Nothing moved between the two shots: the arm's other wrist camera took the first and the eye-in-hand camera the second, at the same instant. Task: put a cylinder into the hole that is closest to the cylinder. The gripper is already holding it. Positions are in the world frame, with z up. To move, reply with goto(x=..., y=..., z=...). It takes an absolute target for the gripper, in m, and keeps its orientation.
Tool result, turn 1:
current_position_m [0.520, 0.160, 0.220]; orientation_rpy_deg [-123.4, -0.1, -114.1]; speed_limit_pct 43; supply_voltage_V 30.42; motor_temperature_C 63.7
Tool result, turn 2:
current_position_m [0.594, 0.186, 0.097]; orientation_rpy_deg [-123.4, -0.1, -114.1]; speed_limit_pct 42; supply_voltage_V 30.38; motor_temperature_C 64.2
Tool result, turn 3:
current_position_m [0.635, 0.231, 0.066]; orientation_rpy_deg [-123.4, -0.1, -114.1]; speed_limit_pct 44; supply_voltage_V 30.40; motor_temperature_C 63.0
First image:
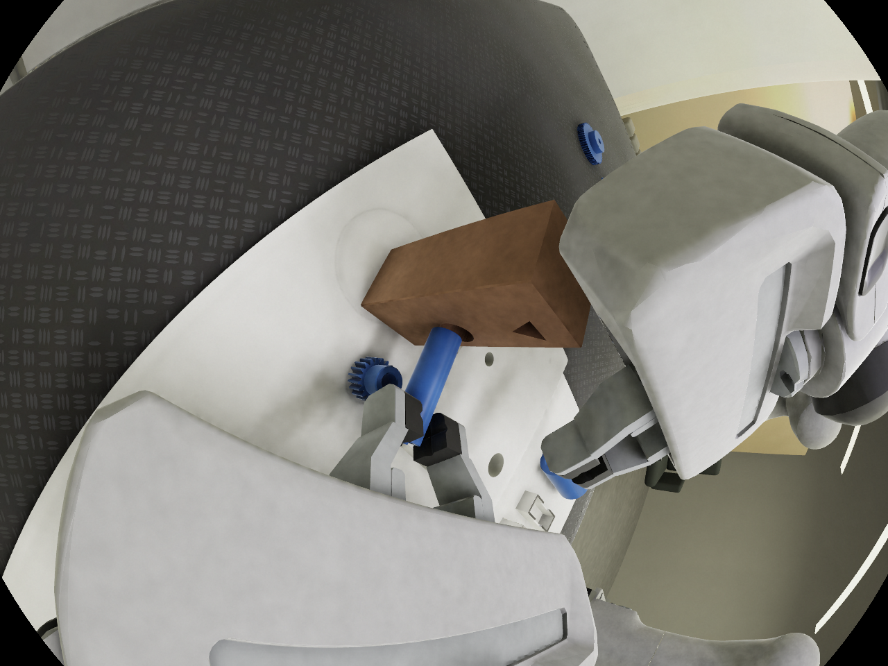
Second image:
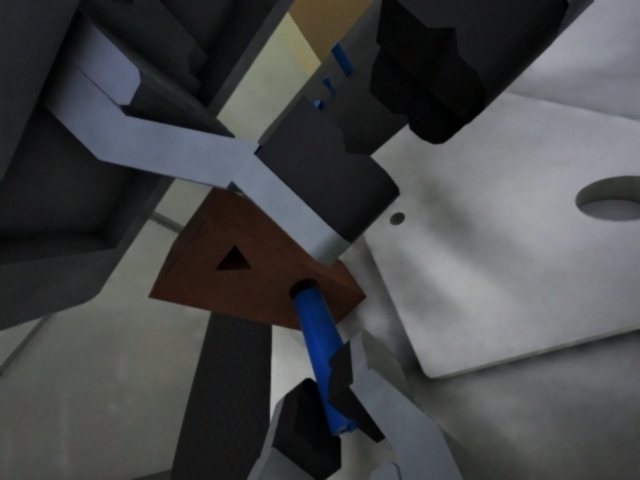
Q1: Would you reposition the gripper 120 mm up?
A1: goto(x=0.635, y=0.231, z=0.186)
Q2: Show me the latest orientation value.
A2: [-123.4, -0.1, -114.1]
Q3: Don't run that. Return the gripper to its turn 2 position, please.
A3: goto(x=0.594, y=0.186, z=0.097)
